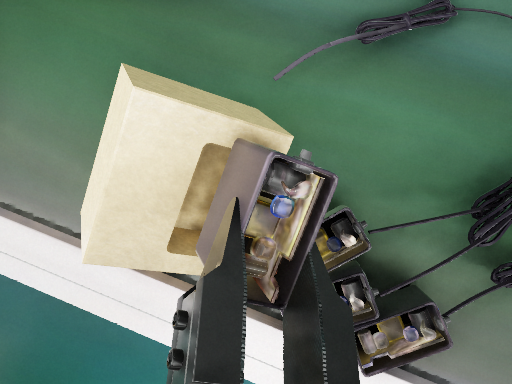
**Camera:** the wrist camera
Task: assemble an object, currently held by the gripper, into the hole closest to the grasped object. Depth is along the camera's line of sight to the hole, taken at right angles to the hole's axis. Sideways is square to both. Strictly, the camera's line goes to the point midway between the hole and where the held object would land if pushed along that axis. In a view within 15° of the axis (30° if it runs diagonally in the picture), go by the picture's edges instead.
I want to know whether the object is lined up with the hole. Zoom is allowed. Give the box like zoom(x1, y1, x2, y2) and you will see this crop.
zoom(80, 60, 340, 320)
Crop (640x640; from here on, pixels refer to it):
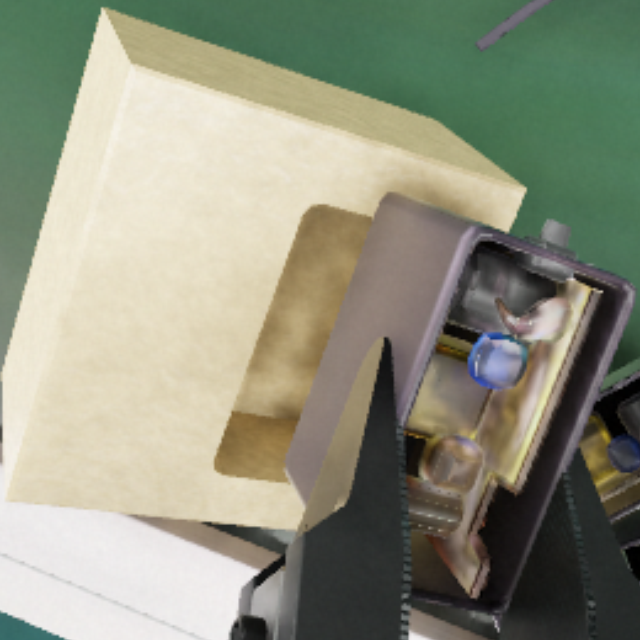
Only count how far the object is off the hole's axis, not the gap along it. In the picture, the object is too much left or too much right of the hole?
Too much right
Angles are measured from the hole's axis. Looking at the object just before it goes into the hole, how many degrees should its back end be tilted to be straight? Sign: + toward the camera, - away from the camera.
-13°
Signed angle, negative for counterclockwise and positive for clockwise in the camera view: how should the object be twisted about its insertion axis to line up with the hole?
-3°
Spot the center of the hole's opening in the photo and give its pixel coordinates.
(333, 358)
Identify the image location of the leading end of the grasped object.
(401, 352)
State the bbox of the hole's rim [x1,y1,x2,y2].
[208, 199, 460, 492]
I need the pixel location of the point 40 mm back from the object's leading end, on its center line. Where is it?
(493, 433)
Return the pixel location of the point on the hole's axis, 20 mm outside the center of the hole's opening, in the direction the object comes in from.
(370, 418)
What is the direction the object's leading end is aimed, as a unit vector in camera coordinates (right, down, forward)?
[-0.33, -0.23, 0.92]
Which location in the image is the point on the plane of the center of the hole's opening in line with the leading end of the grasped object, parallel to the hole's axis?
(384, 329)
